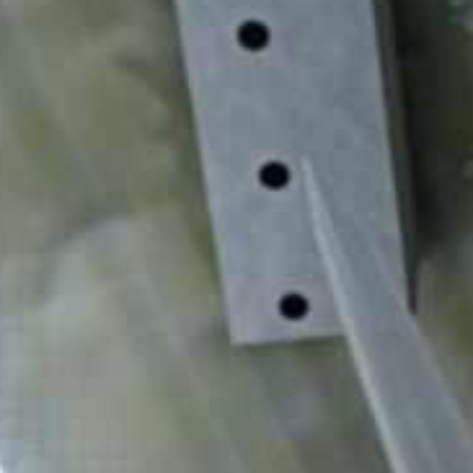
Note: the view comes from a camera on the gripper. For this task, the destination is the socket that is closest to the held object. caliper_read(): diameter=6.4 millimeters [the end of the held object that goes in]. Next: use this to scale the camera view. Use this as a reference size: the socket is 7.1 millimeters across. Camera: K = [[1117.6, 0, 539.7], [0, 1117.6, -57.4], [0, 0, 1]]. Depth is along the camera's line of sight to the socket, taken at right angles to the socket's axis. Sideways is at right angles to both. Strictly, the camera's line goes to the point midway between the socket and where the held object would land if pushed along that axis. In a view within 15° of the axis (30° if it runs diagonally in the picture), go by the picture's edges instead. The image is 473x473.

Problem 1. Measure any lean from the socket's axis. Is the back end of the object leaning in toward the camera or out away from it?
toward
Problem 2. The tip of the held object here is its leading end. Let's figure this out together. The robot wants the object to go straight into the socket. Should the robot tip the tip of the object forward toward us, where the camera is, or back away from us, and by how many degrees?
Forward toward us, 10 degrees.
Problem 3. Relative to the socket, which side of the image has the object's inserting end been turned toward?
Left
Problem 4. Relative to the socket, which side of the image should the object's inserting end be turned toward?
Right
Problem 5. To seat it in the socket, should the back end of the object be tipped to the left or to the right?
left
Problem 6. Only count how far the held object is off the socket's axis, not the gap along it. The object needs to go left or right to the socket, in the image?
Left
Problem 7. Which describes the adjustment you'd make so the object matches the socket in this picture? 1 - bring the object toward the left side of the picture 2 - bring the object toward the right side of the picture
1
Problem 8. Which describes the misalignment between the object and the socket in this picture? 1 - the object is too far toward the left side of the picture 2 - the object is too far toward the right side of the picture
2
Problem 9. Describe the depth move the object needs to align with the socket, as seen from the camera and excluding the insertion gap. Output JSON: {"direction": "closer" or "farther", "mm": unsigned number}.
{"direction": "farther", "mm": 6.1}
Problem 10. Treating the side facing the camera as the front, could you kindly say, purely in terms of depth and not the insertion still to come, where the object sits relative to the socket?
In front of it
